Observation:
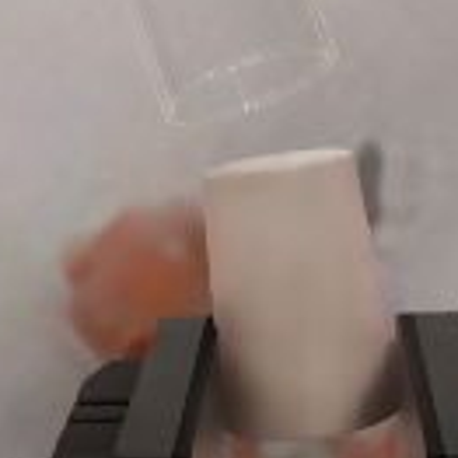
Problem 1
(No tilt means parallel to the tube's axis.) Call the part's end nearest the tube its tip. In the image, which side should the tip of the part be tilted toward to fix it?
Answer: Left
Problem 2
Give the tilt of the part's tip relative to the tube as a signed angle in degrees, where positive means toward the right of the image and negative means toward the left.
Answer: +11°
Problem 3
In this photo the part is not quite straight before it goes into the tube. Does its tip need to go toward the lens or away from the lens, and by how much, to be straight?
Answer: Away from the lens, 17°
